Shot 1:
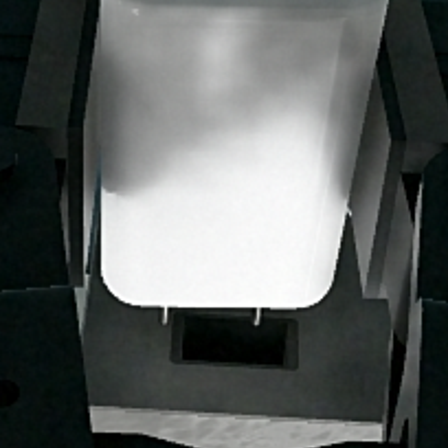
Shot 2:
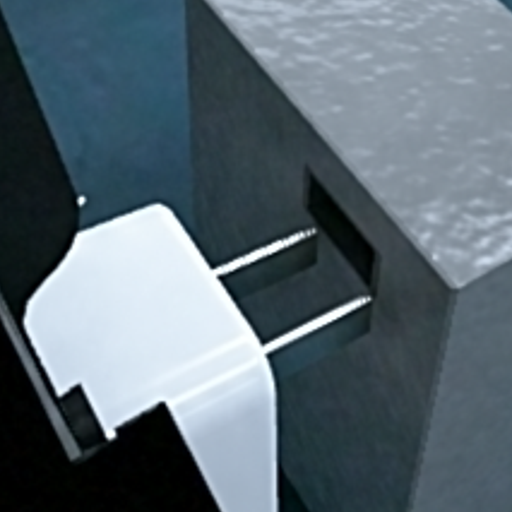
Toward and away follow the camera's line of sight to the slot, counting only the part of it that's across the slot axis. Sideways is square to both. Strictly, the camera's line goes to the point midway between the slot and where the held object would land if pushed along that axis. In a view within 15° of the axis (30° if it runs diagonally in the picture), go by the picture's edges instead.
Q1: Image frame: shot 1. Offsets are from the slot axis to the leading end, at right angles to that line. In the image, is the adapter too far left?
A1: Yes
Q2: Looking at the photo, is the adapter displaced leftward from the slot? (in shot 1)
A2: Yes
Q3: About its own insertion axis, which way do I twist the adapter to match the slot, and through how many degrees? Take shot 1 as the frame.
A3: Clockwise, through 4 degrees.
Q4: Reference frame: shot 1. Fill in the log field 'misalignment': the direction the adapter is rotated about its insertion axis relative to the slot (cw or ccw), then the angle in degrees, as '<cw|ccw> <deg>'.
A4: ccw 4
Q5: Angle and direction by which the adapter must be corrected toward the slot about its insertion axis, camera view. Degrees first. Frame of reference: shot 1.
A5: 4° clockwise
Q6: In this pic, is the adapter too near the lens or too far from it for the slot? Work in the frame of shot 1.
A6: Too far
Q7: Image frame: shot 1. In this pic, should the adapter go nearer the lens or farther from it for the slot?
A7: Nearer
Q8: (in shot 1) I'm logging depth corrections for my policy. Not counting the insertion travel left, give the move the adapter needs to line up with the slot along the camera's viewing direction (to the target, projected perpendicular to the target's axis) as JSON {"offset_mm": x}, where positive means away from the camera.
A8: {"offset_mm": -4.0}
